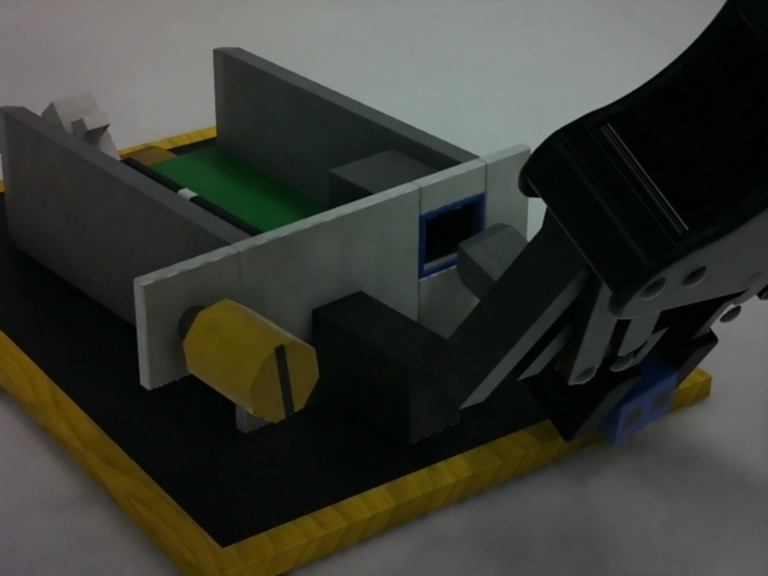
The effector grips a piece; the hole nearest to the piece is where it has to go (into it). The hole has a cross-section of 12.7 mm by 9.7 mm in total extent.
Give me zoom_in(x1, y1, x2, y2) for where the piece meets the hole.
zoom_in(380, 160, 510, 290)
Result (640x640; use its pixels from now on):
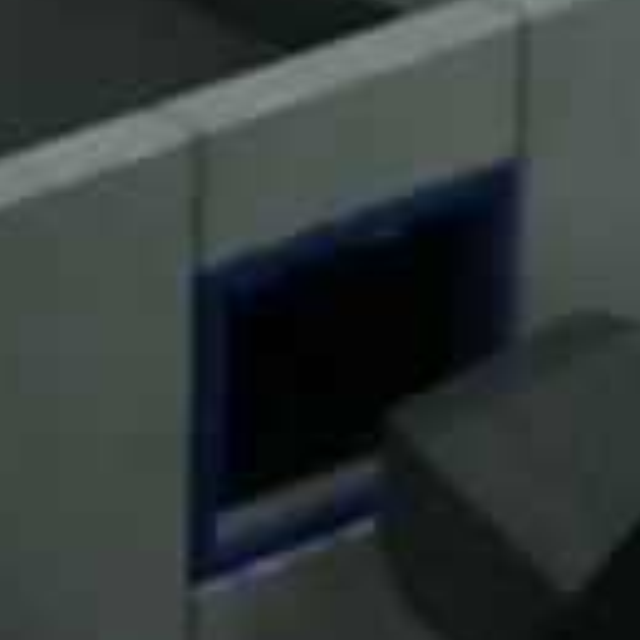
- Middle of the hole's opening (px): [356, 372]
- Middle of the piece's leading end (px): [476, 416]
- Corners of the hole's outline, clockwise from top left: [229, 300], [485, 205], [478, 443], [225, 541]
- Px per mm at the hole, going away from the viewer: 16.7
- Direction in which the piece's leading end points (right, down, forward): [-0.60, -0.62, 0.52]
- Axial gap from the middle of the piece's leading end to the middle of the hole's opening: 4.0 mm
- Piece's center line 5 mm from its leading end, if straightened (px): [564, 460]
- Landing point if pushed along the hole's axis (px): [407, 381]
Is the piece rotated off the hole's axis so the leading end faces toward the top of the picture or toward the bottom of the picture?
Up
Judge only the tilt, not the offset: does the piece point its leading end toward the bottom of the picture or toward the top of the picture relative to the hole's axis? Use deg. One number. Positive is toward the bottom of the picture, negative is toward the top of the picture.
-15
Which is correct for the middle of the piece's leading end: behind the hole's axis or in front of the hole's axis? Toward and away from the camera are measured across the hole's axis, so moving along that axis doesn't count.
Behind
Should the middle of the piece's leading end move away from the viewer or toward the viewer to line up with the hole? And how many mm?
Toward, 3.0 mm
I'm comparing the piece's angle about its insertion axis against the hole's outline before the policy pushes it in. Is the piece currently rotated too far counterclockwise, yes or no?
Yes.
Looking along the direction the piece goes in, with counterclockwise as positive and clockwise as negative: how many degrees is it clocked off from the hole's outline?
12°
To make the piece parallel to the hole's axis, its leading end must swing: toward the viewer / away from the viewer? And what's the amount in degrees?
Away, 9 degrees
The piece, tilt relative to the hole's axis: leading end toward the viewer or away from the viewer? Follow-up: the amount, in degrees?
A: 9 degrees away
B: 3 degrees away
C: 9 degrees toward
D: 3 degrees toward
C
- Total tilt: 18 degrees
